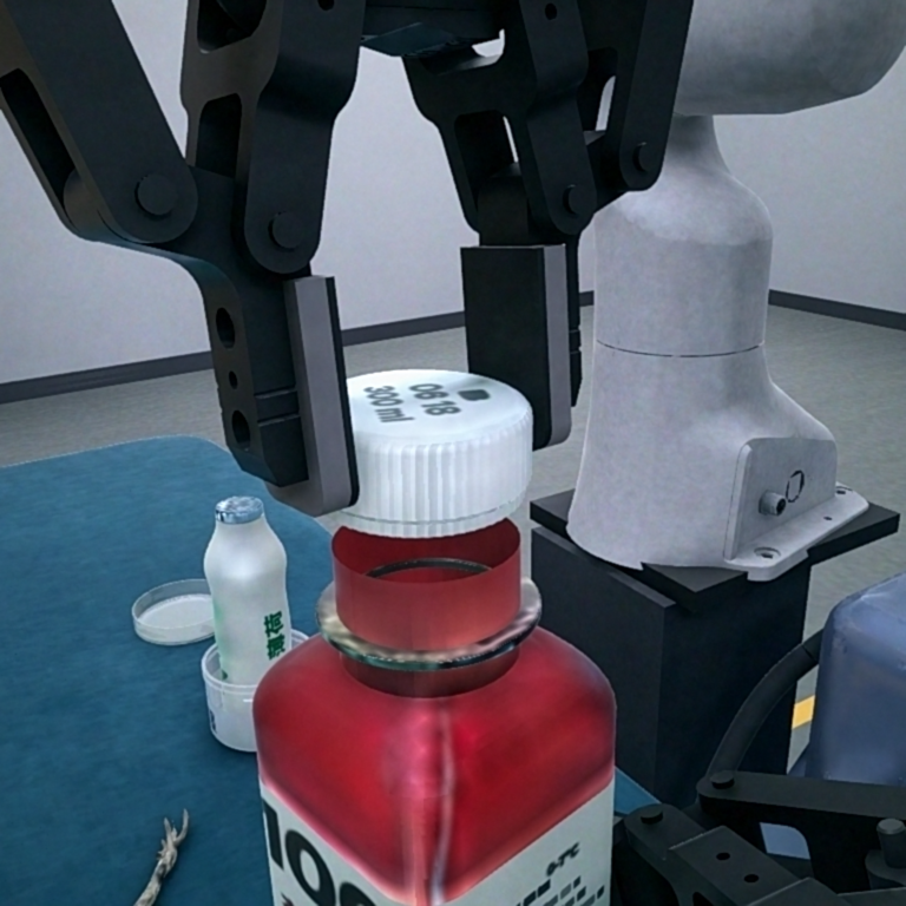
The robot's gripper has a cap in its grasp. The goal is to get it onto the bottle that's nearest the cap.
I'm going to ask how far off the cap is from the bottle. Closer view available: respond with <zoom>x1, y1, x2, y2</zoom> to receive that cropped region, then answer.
<zoom>220, 330, 640, 750</zoom>
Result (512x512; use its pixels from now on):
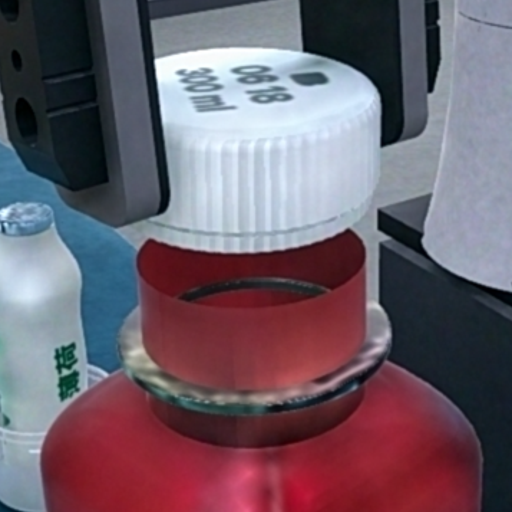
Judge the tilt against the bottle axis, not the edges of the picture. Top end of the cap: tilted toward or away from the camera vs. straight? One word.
toward
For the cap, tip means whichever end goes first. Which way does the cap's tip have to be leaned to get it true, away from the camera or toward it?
Toward
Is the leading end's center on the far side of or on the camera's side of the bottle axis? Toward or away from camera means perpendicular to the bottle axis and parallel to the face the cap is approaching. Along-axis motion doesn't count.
Far side
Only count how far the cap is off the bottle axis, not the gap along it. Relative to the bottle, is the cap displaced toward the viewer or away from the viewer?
Away from the viewer
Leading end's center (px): (242, 195)
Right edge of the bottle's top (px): (391, 322)
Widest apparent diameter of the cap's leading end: 259 px
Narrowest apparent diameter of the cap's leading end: 107 px
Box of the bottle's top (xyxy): [116, 267, 390, 404]
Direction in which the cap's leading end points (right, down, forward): [0.00, 0.93, 0.38]
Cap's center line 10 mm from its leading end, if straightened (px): (240, 132)
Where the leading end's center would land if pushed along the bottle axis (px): (247, 322)
